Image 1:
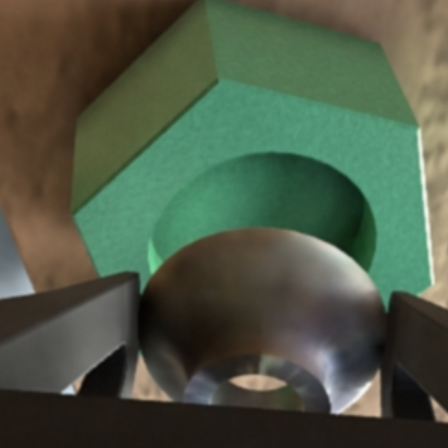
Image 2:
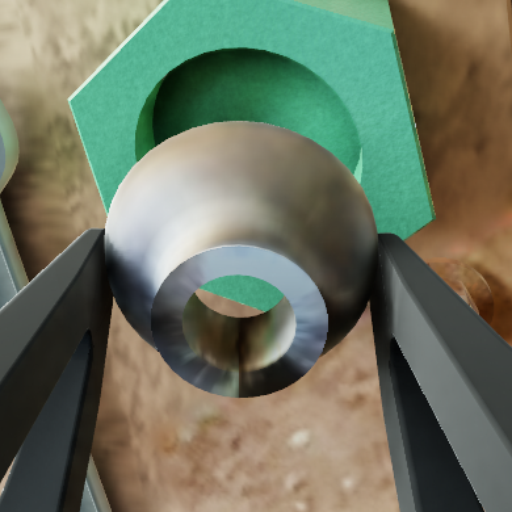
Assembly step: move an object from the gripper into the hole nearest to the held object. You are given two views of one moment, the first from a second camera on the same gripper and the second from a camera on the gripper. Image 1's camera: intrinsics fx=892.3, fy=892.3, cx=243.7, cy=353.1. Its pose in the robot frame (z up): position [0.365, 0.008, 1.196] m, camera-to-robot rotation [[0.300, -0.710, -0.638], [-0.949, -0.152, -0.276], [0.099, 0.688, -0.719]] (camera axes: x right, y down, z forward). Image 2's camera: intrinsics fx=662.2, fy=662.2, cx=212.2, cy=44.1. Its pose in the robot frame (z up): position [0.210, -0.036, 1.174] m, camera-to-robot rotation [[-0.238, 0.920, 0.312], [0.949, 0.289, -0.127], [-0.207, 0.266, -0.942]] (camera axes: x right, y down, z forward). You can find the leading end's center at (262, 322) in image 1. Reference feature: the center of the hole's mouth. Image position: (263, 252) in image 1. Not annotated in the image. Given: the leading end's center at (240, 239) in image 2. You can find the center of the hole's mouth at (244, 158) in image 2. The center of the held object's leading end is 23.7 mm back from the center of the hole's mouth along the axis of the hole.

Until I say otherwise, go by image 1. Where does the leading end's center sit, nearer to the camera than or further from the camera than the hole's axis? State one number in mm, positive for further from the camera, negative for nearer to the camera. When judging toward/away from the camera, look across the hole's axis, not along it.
-3.6
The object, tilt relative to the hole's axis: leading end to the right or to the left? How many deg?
9° right
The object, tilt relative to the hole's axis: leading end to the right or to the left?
Right
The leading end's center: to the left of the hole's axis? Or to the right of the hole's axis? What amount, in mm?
2.5 mm left
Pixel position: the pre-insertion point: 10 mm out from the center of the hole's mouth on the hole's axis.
(269, 285)
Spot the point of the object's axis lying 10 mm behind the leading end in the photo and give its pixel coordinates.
(259, 362)
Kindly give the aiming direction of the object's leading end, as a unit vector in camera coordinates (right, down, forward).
[0.06, -0.69, 0.72]
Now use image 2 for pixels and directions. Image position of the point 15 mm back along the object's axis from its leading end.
(239, 298)
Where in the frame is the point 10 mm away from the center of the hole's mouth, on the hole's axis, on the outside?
(235, 181)
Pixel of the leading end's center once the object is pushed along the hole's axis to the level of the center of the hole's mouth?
(260, 173)
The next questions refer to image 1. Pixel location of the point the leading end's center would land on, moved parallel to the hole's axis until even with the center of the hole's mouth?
(248, 240)
